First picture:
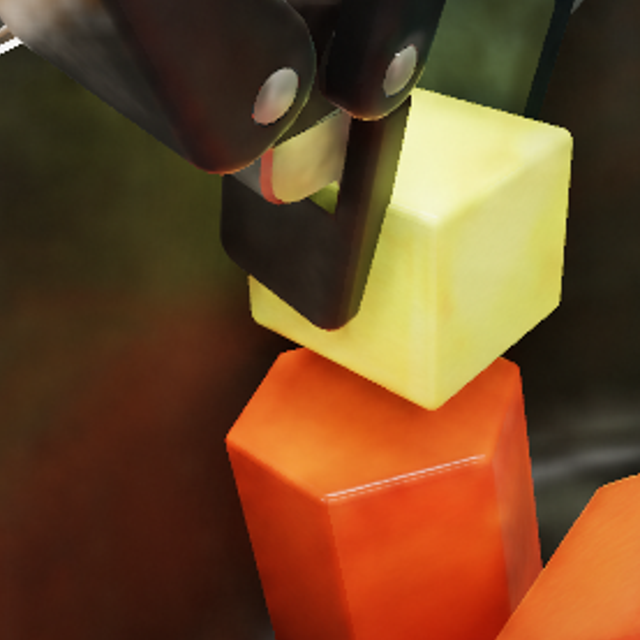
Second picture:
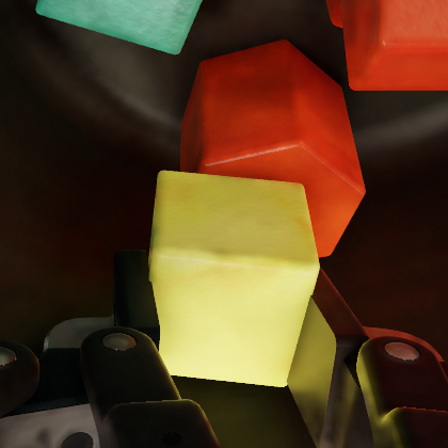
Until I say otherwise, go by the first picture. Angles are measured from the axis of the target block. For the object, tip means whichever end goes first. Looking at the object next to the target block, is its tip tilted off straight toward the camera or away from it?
Its tip is tilted off away from the camera.

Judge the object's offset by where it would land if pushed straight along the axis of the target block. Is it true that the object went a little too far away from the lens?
Yes

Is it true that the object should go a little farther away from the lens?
No

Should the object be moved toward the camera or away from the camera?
toward the camera

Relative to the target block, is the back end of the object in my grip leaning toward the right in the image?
Yes

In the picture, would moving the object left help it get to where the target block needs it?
Yes

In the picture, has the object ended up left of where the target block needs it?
No

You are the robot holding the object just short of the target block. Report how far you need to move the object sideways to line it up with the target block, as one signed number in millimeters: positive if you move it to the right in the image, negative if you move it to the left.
-6 mm
